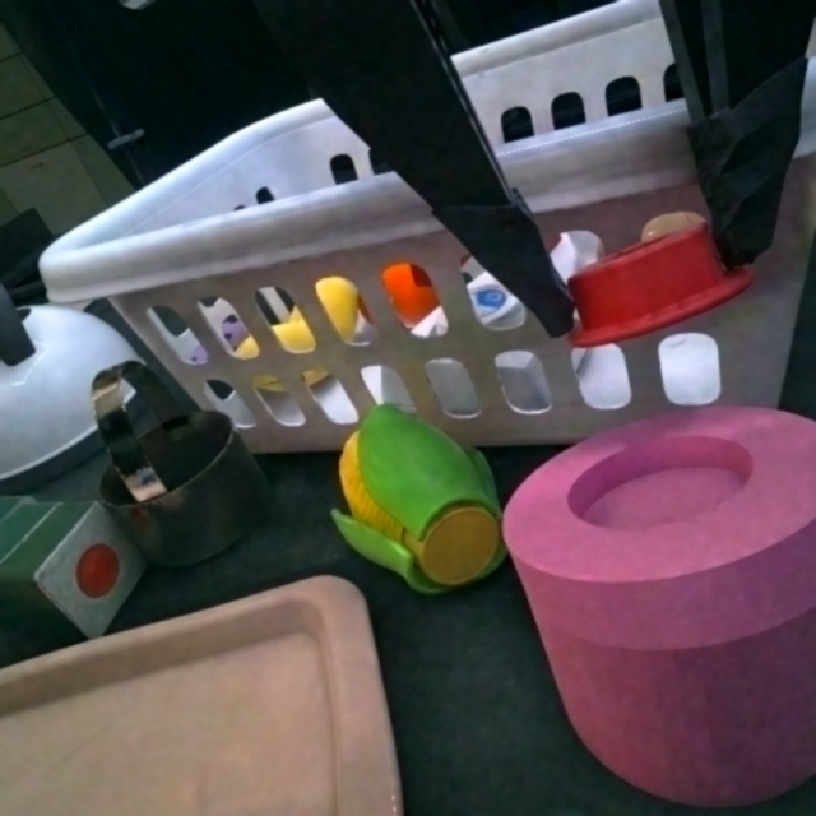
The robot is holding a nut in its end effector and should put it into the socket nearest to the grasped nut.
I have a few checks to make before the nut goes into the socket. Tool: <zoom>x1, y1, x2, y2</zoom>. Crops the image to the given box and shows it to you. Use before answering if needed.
<zoom>356, 180, 816, 640</zoom>
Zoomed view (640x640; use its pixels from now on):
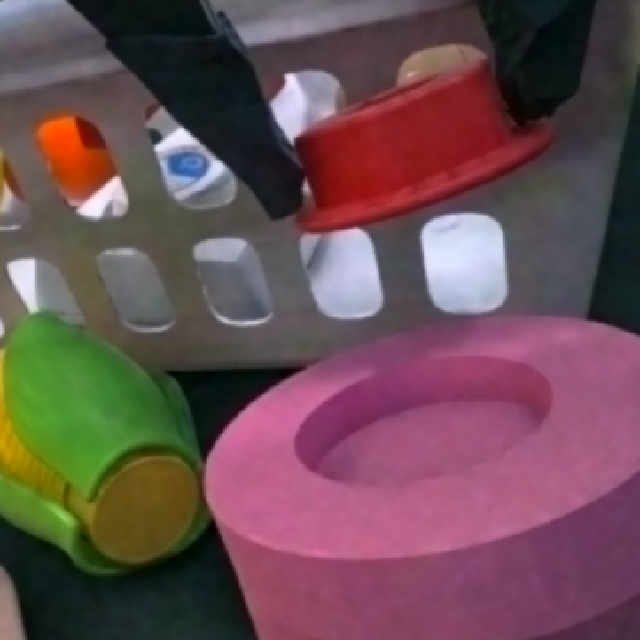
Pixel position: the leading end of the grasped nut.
(419, 185)
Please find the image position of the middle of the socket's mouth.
(415, 415)
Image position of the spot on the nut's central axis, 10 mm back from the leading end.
(394, 117)
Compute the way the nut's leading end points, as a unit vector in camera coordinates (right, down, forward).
[0.39, 0.91, 0.16]
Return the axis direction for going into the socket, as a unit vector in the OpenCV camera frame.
[0.38, 0.89, 0.24]
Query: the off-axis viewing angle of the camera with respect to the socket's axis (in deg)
63°
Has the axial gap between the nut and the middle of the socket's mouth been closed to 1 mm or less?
no
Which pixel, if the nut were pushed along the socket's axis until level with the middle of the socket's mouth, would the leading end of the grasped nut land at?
(478, 380)
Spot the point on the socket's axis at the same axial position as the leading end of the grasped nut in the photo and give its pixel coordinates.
(351, 219)
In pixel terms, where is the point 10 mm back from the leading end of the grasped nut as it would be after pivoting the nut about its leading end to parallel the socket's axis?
(397, 116)
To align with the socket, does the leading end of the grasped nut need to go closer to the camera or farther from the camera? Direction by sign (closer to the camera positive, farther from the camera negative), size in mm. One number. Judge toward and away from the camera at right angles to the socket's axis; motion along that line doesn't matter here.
6
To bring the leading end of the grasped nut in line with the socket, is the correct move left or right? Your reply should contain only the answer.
left
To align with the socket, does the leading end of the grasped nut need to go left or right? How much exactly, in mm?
left, 10 mm
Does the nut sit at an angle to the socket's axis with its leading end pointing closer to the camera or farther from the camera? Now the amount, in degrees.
closer, 4°
